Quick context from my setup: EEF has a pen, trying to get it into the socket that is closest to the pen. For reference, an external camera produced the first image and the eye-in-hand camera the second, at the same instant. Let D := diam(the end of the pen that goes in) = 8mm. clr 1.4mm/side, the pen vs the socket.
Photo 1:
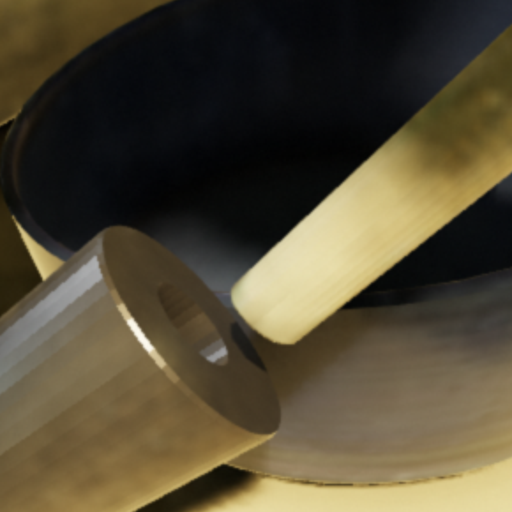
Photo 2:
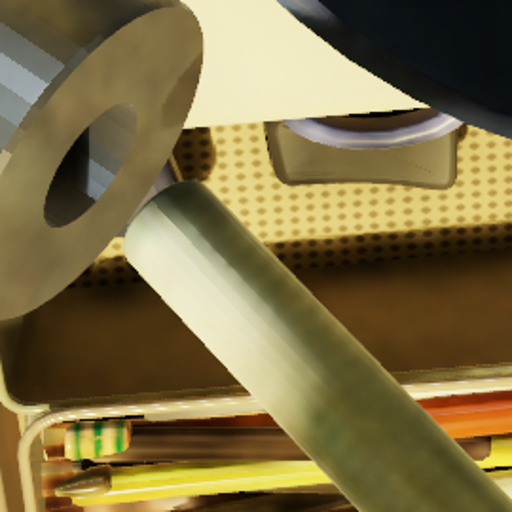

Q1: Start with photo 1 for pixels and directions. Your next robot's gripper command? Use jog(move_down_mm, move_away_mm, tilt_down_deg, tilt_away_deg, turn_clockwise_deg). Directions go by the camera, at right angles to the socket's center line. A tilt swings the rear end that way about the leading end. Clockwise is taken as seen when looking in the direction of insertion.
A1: jog(-3.2, -0.5, 7, 13, 0)
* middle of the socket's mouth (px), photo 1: (192, 322)
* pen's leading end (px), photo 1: (262, 315)
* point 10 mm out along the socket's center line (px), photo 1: (276, 264)
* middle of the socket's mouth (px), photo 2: (91, 165)
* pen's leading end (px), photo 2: (163, 218)
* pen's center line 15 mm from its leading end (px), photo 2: (291, 353)
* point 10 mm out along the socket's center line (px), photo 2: (199, 238)
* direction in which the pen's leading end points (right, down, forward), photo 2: [-0.63, -0.62, 0.46]
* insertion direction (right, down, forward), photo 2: [-0.80, -0.52, 0.29]
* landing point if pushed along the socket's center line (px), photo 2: (102, 177)
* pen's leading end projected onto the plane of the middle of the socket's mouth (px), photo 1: (213, 346)

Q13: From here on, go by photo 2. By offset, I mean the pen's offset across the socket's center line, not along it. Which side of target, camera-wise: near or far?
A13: Far.

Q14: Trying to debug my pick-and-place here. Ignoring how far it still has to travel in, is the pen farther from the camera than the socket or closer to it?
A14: Farther

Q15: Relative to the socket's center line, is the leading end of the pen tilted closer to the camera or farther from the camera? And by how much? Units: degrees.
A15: 10.3° farther

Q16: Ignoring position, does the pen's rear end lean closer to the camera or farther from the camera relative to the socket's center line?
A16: closer

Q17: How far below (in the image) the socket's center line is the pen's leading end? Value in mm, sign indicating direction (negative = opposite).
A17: 0

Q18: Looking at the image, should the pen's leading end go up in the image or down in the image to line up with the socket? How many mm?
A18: 0 mm
